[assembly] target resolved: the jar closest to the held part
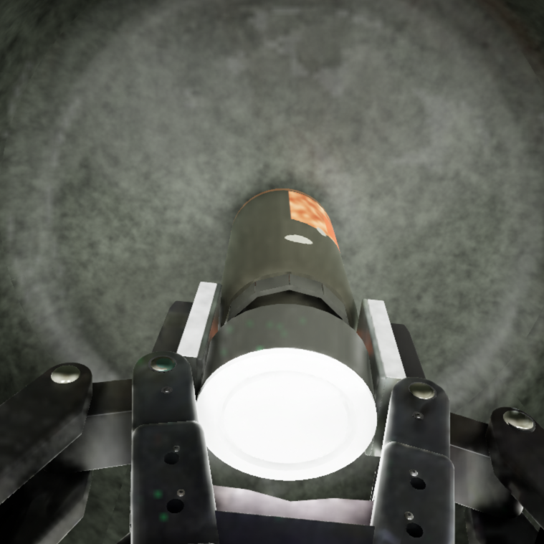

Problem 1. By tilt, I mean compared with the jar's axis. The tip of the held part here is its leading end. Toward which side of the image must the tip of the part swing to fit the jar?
Left
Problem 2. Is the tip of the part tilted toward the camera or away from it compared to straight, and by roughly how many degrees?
Toward the camera, 11°
